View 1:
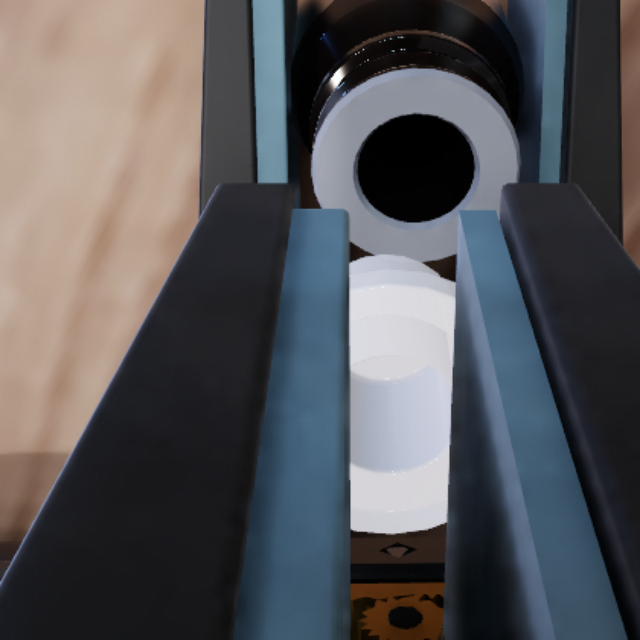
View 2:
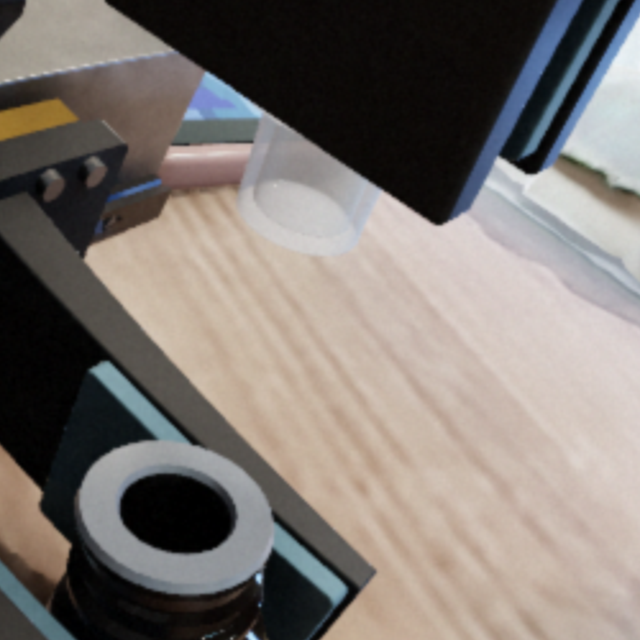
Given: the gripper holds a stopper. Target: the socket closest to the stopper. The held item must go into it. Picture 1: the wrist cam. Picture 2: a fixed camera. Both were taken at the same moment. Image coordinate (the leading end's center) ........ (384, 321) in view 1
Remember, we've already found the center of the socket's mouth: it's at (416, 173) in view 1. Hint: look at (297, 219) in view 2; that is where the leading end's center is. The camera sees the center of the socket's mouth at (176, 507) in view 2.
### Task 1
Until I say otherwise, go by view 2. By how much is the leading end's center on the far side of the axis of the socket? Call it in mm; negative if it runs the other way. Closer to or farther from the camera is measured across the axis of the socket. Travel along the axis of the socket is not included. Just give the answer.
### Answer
+2.0

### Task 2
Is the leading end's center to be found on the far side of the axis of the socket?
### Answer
yes

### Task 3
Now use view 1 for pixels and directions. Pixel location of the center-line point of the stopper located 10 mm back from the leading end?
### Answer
(388, 396)

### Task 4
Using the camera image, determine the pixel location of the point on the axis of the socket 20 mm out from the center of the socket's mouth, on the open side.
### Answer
(430, 279)

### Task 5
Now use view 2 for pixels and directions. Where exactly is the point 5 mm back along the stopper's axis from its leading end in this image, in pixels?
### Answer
(318, 163)

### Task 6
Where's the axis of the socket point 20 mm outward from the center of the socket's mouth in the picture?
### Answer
(212, 331)

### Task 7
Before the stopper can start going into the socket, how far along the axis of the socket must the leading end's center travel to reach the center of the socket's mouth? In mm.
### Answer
30.6 mm

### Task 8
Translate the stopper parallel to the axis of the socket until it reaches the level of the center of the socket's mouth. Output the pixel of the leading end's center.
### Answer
(223, 503)

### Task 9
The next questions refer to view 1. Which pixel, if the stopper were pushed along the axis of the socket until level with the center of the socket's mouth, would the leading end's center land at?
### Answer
(374, 145)

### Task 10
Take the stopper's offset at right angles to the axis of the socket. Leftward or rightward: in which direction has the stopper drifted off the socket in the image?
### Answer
Leftward
